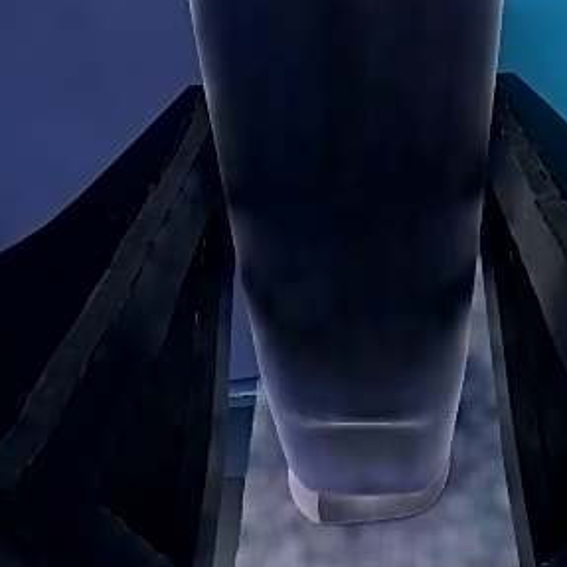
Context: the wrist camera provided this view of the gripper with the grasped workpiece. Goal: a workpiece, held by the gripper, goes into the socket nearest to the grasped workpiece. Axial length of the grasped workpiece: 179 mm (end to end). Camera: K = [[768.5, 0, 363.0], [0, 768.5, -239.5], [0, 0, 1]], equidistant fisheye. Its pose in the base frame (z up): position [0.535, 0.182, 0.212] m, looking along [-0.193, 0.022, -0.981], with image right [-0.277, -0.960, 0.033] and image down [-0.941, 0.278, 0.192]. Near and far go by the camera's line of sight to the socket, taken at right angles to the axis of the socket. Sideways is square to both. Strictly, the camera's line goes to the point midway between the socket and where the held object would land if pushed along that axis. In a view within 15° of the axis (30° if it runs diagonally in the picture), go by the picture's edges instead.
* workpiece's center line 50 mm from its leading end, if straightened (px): (280, 305)
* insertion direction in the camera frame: [0.28, 0.94, 0.19]
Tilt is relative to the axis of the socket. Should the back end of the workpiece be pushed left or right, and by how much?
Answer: Left, 10°
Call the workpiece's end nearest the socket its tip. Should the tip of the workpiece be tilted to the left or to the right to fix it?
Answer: The tip should be tilted to the right.
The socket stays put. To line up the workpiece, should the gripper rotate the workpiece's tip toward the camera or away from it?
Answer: Rotate the tip 13° toward the camera.
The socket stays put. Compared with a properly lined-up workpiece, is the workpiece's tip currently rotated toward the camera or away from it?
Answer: The tip is rotated 13° away from the camera.
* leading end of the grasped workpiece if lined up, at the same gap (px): (358, 451)
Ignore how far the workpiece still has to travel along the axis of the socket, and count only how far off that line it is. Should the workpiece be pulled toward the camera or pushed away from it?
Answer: pulled
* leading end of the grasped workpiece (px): (366, 437)
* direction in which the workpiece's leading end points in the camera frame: [0.02, 0.95, 0.31]
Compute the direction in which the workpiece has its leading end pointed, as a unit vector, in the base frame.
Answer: [-0.96, 0.25, -0.12]
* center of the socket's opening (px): (367, 463)
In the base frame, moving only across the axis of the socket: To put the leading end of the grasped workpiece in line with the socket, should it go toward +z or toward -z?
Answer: +z
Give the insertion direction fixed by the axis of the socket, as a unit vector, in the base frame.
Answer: [-1.00, 0.00, 0.00]
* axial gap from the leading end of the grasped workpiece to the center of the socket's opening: 6.3 mm
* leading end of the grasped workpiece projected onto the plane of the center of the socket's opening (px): (375, 450)
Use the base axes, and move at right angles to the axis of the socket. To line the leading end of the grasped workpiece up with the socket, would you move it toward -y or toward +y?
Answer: +y
